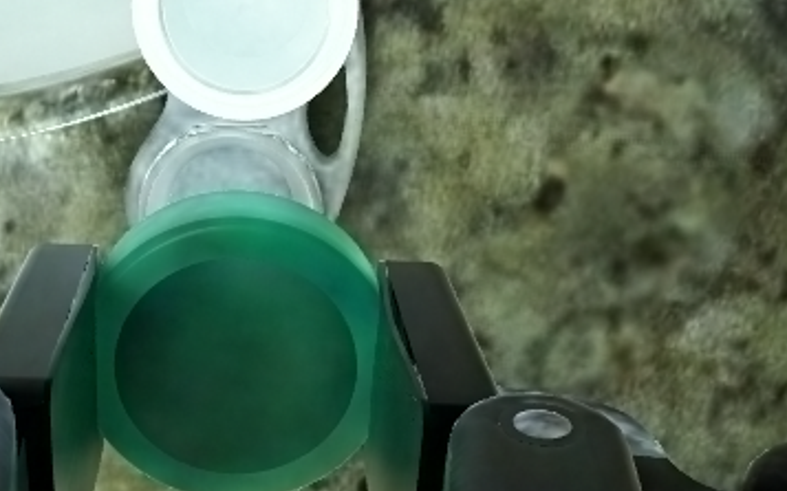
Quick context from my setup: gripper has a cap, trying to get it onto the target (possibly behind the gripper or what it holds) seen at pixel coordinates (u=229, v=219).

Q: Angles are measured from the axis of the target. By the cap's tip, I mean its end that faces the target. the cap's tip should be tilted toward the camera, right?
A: no
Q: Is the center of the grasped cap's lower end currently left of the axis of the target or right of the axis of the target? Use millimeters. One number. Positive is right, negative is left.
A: +2
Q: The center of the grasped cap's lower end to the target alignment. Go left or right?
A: left
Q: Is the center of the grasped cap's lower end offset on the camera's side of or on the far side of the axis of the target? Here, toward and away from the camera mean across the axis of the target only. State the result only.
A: camera's side
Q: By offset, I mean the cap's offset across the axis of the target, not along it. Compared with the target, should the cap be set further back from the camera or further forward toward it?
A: Further back
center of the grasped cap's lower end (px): (236, 329)
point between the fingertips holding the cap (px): (236, 336)
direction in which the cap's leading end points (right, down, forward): [0.00, -0.39, 0.92]
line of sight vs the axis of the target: 18°
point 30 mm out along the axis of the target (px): (221, 292)
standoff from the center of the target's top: 56 mm
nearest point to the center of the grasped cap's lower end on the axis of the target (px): (211, 380)
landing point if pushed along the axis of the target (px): (247, 181)
